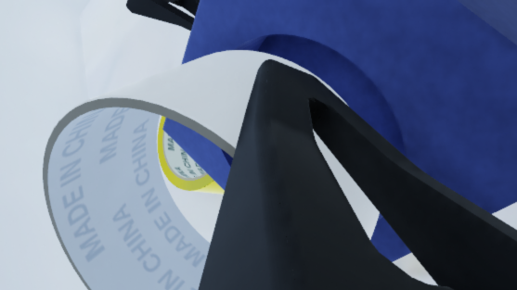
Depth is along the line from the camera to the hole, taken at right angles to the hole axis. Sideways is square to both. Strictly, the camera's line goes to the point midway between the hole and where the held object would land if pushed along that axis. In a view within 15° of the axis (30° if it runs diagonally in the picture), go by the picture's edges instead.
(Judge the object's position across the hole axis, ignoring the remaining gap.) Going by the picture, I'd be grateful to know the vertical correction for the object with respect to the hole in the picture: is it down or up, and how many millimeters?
Down, 1 mm

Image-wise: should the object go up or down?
Down

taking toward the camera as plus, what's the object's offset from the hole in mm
+5 mm

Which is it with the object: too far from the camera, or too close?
Too close to the camera, 5 mm.

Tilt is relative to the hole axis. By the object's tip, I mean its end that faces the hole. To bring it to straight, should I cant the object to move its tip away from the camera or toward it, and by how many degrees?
Tip toward the camera, 14°

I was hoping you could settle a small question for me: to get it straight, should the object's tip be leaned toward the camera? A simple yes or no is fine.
Yes
